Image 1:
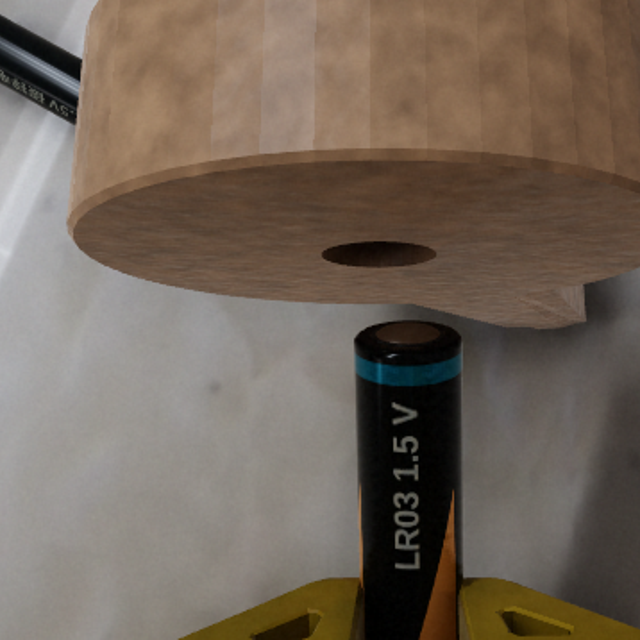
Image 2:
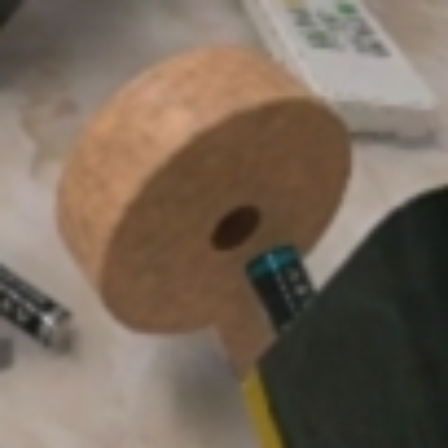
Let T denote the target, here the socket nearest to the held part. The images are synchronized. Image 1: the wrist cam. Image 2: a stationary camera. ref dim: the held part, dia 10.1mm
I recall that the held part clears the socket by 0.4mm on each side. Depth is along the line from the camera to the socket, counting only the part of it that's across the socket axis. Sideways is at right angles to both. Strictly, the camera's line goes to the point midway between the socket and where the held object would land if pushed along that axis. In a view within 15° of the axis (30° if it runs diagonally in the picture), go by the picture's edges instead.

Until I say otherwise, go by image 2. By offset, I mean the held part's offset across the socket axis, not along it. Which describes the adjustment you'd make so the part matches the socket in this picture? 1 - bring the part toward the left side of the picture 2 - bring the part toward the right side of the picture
1
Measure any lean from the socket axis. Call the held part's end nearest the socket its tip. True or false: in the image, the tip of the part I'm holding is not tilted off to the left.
True
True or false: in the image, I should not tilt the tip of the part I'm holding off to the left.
False
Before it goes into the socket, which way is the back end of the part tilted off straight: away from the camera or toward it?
The back end is tilted 19.2° away from the camera.
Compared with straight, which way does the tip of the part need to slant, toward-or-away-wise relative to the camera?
Away from the camera
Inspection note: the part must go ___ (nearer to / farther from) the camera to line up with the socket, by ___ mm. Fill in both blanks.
Nearer to, 3 mm
